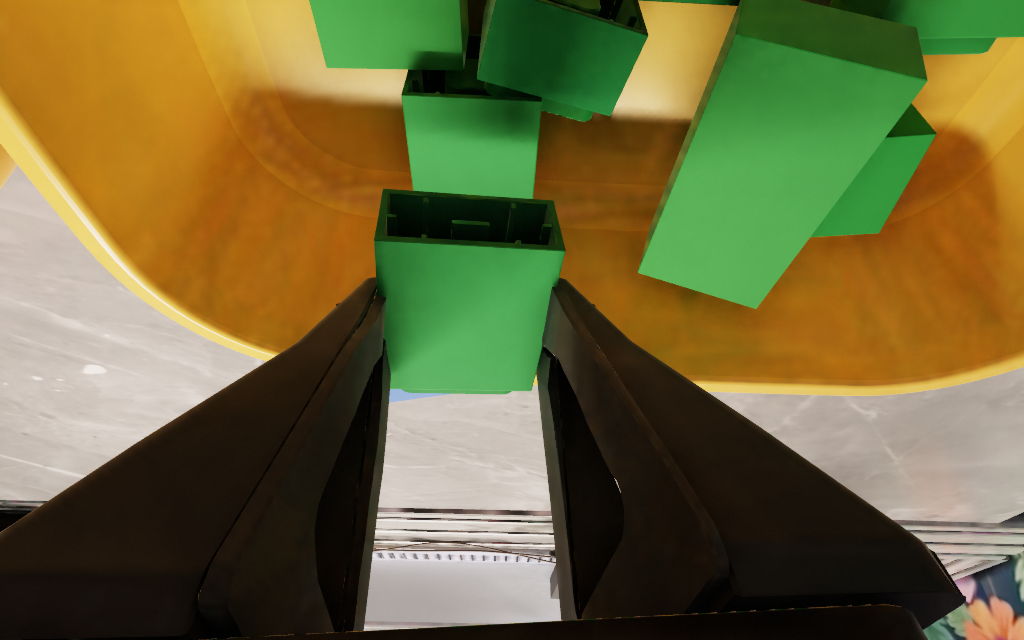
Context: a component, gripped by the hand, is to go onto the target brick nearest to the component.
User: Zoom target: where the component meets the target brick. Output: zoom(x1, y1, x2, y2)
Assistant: zoom(260, 0, 730, 470)
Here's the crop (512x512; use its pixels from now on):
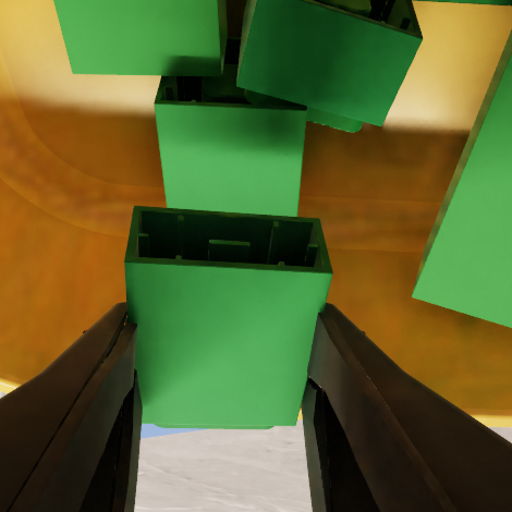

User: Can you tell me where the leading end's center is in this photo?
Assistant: [221, 298]

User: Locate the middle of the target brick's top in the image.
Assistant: [231, 184]

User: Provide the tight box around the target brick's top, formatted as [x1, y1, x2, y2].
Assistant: [152, 102, 308, 250]

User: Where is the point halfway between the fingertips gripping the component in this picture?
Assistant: [221, 331]

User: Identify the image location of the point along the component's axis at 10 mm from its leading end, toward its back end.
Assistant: [222, 333]

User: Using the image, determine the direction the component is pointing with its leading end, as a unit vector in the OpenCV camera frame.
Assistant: [-0.08, -0.70, 0.71]

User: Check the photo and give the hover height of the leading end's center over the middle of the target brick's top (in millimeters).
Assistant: 37

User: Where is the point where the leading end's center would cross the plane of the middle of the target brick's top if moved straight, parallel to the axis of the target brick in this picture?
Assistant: [232, 181]

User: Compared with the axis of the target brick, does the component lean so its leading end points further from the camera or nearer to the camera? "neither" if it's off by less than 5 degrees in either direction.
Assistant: further

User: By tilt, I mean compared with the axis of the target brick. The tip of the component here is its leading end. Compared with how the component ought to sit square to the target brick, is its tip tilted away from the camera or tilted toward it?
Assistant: Away from the camera

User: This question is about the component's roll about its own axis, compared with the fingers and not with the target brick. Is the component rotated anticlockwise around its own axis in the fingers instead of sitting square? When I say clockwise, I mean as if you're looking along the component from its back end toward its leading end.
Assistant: no

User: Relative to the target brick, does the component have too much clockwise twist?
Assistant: Yes.

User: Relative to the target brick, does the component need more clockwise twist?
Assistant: No.

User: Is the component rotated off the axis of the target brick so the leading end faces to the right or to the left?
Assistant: left

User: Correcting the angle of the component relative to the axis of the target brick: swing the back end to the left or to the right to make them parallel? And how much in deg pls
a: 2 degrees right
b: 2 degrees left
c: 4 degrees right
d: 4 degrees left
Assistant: d

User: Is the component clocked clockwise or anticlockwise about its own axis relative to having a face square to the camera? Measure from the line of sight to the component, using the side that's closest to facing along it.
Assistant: clockwise

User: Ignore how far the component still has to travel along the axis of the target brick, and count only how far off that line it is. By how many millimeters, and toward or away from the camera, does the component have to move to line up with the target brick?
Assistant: 1 mm away from the camera.

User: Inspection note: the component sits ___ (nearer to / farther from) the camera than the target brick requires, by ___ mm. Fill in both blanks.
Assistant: Nearer to, 1 mm
